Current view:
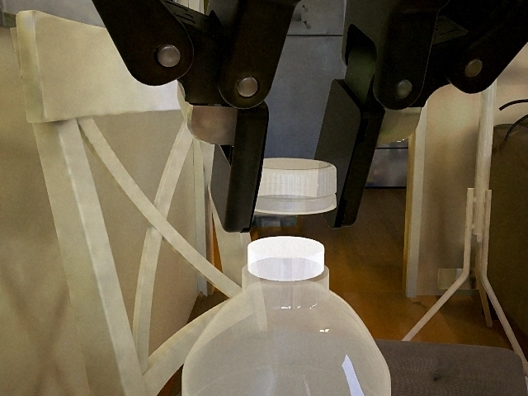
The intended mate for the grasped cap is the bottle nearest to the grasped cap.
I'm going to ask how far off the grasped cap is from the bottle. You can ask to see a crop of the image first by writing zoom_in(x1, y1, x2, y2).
zoom_in(170, 140, 340, 310)
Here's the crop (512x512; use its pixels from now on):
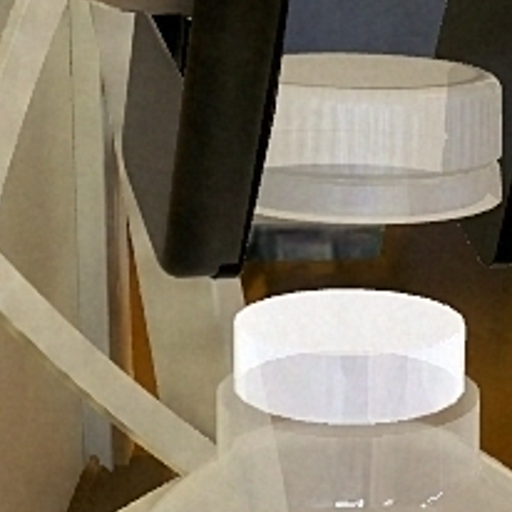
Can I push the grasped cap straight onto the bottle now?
Yes. It's lined up and straight, so slide it straight on.
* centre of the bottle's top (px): (349, 319)
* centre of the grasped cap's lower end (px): (352, 191)
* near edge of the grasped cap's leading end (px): (352, 224)
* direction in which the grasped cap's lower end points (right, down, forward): [-0.02, 0.98, 0.19]
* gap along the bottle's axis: 12.4 mm
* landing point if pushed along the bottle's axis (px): (351, 319)
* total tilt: 1°
